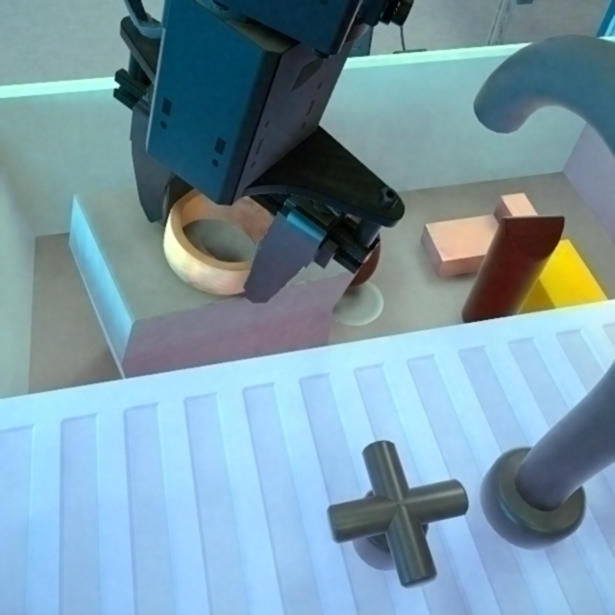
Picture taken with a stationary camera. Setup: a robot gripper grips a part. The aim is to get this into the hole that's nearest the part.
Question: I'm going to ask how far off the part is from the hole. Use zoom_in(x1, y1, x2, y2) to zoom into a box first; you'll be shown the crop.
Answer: zoom_in(60, 90, 380, 410)
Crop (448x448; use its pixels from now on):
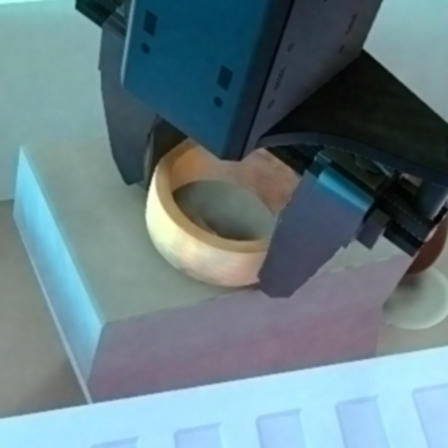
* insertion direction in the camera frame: [-0.36, 0.57, 0.74]
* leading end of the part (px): (220, 225)
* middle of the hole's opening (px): (259, 196)
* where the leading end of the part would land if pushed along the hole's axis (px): (219, 229)
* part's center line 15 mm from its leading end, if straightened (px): (234, 188)

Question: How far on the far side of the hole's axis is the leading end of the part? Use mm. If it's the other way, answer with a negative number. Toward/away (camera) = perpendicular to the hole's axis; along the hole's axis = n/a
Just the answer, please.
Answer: -17.9

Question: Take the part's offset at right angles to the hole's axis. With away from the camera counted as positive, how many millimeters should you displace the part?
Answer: 17.9 mm
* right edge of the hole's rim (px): (326, 225)

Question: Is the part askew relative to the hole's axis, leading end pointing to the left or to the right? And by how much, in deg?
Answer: right, 1.2°

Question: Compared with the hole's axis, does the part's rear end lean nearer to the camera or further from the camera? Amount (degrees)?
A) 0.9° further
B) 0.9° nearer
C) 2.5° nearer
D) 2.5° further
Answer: C

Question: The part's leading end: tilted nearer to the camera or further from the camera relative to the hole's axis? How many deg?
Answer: further, 2.5°
